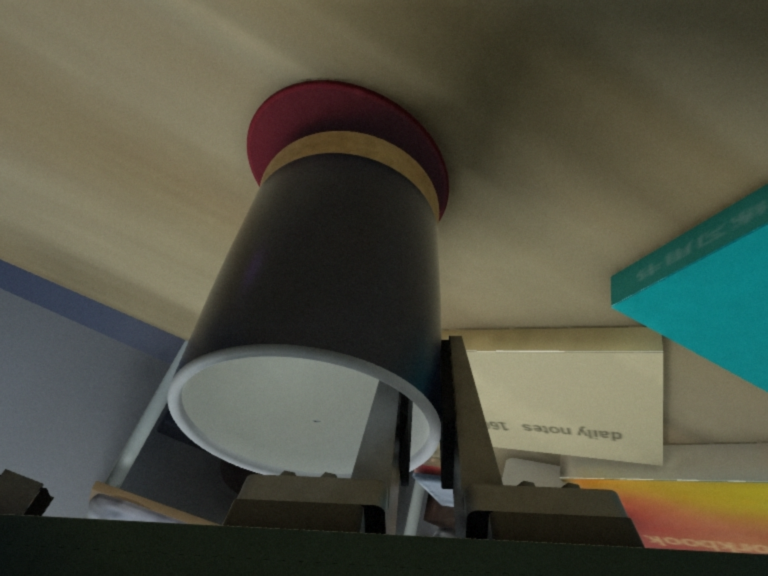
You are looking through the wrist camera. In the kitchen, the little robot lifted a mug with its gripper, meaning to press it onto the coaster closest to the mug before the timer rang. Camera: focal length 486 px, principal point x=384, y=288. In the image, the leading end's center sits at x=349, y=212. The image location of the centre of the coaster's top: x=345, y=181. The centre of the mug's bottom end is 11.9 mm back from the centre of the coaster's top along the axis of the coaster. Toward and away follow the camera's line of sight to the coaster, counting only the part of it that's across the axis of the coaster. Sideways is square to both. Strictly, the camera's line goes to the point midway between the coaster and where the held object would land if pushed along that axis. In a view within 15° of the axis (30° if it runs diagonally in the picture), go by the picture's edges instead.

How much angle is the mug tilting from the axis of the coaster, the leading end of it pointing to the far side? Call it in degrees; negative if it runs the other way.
10
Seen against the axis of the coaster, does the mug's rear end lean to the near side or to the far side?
near side
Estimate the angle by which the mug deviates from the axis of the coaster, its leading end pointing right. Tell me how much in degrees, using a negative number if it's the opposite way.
-7
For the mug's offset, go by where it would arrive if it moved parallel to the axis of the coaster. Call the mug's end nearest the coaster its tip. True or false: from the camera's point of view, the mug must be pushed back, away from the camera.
False
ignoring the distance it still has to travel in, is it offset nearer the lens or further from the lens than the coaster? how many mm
further from the lens, 4.0 mm
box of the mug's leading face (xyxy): [260, 130, 438, 275]
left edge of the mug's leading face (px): x=261, y=180
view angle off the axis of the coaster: 45 degrees
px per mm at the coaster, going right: 2.3
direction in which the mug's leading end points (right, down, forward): [0.08, -0.72, 0.69]
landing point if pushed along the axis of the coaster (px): x=357, y=194
